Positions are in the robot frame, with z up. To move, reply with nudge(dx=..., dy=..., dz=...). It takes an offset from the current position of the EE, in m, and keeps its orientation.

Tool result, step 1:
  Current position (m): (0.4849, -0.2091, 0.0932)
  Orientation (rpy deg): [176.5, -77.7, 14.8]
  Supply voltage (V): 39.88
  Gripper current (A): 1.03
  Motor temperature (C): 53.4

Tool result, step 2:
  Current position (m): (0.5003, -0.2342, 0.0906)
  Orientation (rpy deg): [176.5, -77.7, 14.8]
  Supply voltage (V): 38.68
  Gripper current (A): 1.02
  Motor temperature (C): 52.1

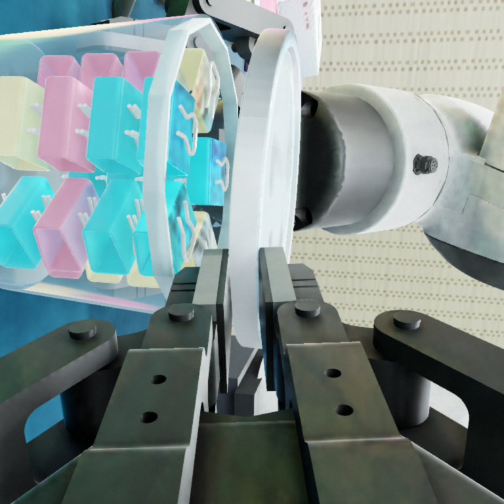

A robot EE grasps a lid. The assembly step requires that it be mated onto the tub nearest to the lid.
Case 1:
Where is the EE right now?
(0.5003, -0.2342, 0.0906)
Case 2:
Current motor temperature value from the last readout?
52.1 C
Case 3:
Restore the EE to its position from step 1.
nudge(dx=-0.0154, dy=0.0251, dz=0.0026)
